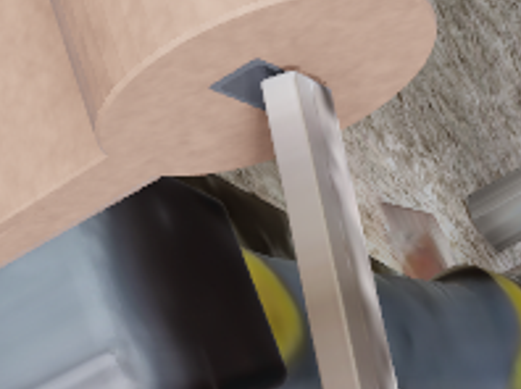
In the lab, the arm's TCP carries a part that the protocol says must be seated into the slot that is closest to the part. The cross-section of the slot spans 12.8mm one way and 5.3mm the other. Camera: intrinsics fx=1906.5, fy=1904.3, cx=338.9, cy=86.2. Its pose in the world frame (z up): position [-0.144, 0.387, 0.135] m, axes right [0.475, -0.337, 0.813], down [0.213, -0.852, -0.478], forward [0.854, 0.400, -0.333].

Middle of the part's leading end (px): (295, 81)
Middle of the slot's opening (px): (270, 88)
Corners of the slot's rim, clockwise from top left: (218, 88), (259, 63), (320, 89), (281, 113)
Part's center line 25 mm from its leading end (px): (344, 311)
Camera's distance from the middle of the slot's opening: 20.0 cm
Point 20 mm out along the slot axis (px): (334, 258)
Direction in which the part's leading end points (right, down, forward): [-0.20, -0.92, 0.33]
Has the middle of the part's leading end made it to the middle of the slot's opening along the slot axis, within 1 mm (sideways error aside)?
Yes
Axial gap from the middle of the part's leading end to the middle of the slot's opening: 1 mm
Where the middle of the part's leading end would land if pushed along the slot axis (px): (293, 76)
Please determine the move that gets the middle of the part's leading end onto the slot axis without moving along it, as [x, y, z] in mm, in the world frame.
[-0.4, 0.0, -2.8]
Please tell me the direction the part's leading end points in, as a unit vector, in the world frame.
[-0.01, 0.99, 0.17]
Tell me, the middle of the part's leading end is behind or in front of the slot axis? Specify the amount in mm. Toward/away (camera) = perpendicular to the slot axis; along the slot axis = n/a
In front, 1 mm
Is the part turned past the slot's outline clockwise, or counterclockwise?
clockwise
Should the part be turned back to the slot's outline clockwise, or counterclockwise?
counterclockwise
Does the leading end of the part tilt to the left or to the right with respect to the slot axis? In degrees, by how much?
Right, 8°
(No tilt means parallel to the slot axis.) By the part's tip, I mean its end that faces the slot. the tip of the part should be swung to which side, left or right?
left
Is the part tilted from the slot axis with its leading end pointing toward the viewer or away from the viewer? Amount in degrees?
Toward, 5°
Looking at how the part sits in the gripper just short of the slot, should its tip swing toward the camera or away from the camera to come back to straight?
Its tip should swing 5° away from the camera.
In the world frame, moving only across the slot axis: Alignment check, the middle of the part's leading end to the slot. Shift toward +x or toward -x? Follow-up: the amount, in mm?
0 mm
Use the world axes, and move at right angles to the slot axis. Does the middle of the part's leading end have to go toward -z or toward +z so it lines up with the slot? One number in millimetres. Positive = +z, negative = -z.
-3
